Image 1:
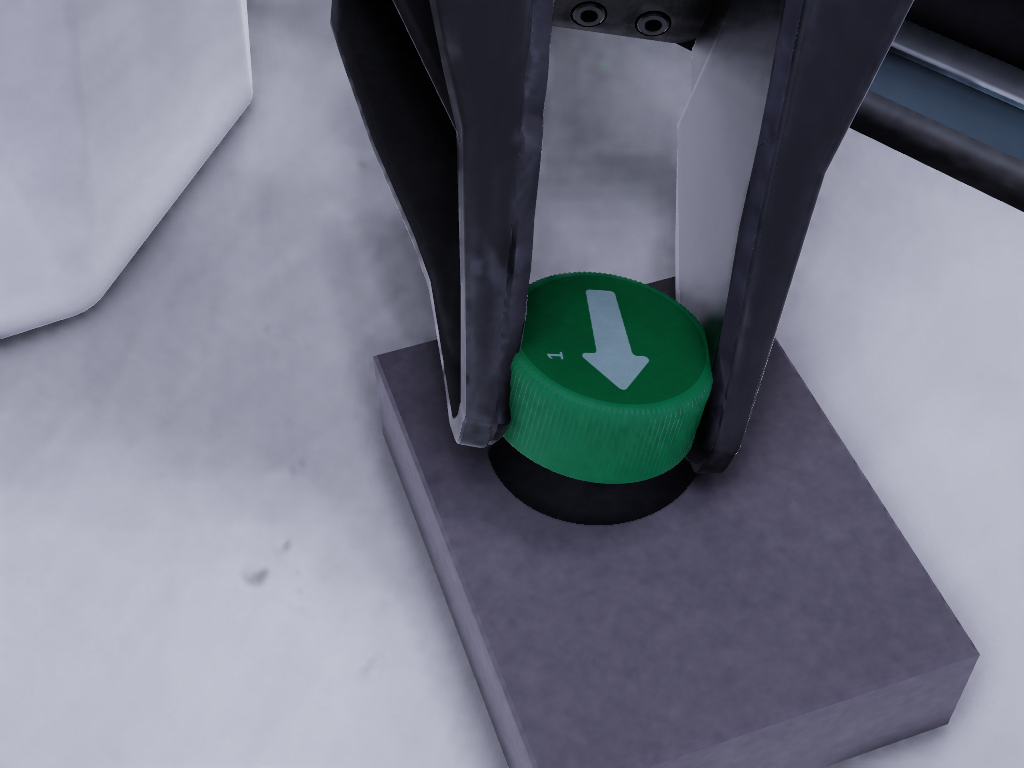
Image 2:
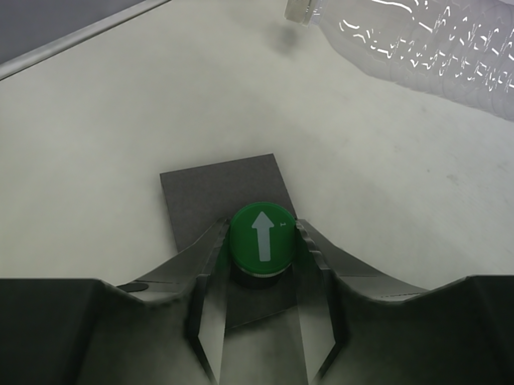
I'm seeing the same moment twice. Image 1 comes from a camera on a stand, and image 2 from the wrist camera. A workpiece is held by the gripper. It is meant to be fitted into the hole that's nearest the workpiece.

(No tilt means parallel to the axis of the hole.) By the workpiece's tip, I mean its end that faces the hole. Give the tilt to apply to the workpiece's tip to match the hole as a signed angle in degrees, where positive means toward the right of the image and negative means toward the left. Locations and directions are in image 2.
-11°
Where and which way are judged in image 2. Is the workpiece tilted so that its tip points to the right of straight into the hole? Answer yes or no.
yes
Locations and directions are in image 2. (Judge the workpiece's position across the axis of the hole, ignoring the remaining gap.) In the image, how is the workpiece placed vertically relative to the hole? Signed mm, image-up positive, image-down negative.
+3 mm
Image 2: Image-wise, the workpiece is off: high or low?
High
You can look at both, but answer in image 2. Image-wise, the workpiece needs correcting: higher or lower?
Lower
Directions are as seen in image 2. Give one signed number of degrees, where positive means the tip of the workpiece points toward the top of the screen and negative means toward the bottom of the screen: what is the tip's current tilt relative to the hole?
7
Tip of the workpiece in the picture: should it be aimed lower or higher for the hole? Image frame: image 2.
lower
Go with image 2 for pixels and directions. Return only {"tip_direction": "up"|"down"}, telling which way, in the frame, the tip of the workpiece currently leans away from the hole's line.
{"tip_direction": "up"}
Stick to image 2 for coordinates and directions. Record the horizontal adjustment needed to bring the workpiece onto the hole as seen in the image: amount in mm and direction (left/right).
1 mm left
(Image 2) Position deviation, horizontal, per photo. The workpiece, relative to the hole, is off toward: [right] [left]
Right
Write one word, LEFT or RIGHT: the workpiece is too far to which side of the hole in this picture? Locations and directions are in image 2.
RIGHT
